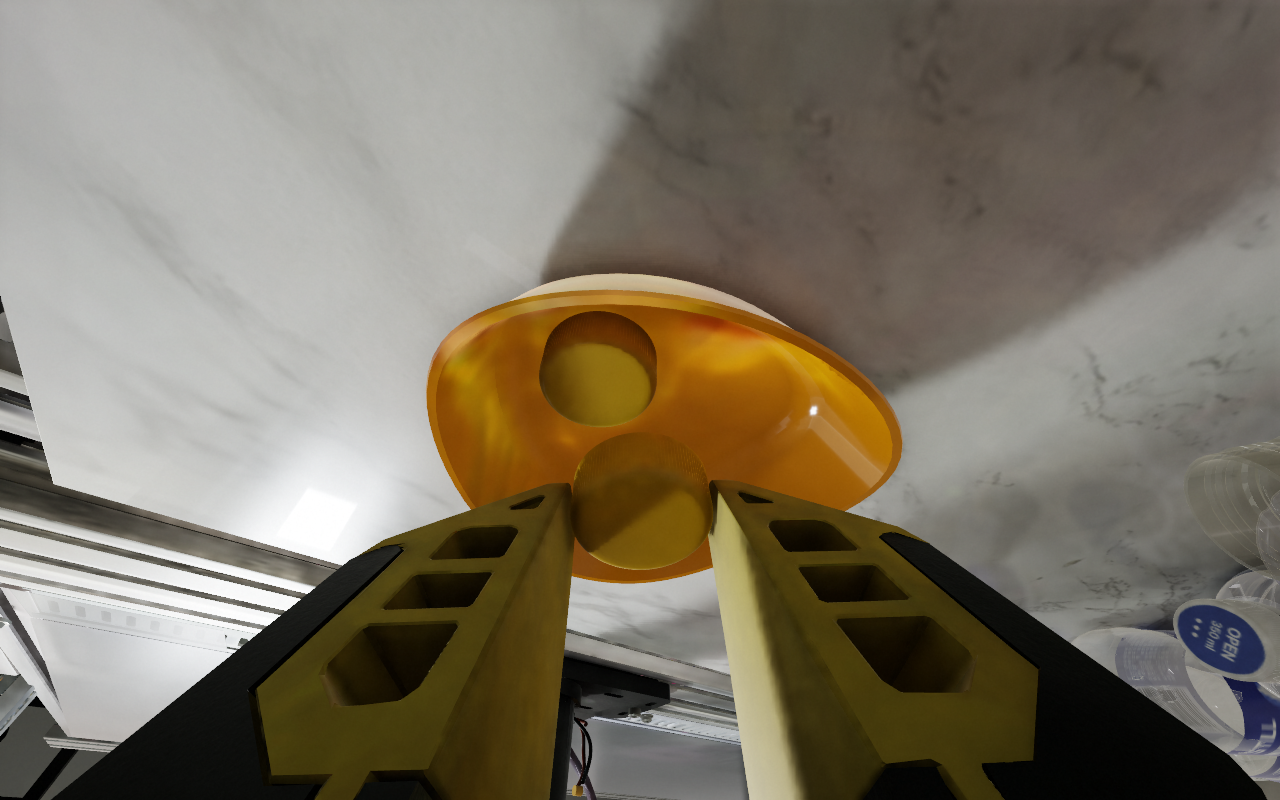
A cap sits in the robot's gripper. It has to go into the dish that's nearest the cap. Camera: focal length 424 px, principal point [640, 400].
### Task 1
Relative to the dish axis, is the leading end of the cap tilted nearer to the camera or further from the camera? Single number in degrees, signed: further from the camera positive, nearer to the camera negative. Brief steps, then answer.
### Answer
If it were straight, the cap would be seen about 53° from end-on
It's seen about 42° from end-on
Its rear end leans 53 - 42 = 11° nearer to the camera, so its leading end points further from the camera
Answer: 11
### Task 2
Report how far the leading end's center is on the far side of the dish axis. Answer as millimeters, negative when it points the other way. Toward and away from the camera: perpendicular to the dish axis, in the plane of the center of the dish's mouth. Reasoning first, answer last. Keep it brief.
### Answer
Leading end at [640, 485], dish at [658, 479]
Gap along the axis ≈ 6.5 mm
Pushed straight in, it lands at [640, 463]
Its miss has a component of 16.1 px nearer to the camera
Scale that way ≈ 2.61 px/mm
Offset = 16.1 / 2.61 = 6.2 mm
Answer: -6.2
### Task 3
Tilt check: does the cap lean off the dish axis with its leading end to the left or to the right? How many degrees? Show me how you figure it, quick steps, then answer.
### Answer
Leading end at [640, 485]
10 mm back along its center line: [641, 518]
If it were straight, that would be at [640, 524]
The difference has a component of 1.3 px to the right
At about 4.78 px/mm, that's 1.3 / 4.78 = 0.3 mm
Its rear end leans asin(0.3 / 10) = 2° that way, so its leading end points to the left
Answer: Left, 2 degrees
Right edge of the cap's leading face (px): [706, 483]
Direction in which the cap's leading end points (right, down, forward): [-0.02, -0.51, 0.86]
